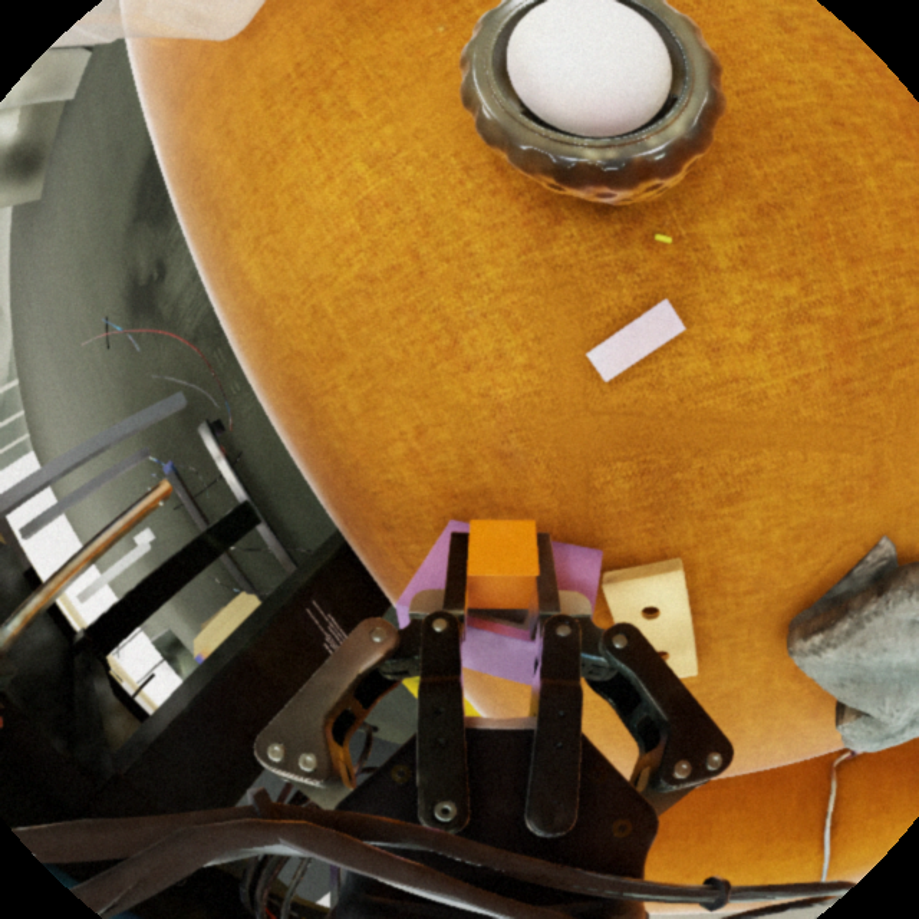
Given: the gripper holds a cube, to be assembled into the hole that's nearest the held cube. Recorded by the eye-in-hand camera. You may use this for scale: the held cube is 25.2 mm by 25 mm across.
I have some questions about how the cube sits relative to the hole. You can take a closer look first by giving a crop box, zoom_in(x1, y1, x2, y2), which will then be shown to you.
zoom_in(450, 510, 600, 660)
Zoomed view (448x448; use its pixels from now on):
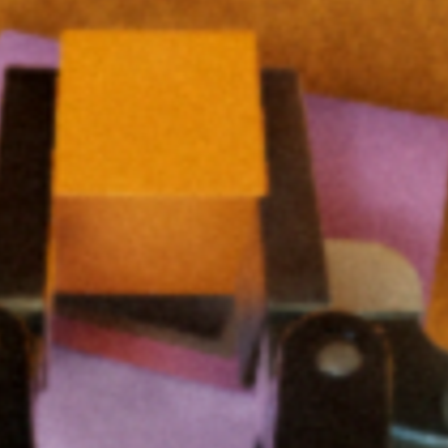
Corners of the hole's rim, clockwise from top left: (87, 155), (267, 196), (219, 341), (19, 289)
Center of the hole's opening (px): (148, 242)
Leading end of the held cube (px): (151, 215)
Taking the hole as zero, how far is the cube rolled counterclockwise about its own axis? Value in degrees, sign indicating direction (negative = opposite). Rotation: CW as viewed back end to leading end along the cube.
17.2
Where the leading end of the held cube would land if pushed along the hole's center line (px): (149, 240)
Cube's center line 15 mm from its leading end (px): (156, 155)
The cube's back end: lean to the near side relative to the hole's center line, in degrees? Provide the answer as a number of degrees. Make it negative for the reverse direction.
11.8
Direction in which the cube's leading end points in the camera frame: [0.04, 0.75, 0.66]
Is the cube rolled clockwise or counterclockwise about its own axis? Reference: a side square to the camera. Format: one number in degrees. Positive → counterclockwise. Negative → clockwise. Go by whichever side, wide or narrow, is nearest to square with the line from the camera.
3.8
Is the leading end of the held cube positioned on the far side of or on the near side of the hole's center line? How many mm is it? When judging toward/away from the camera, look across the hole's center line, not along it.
0 mm
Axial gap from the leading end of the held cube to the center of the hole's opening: 5 mm
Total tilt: 11.8 deg
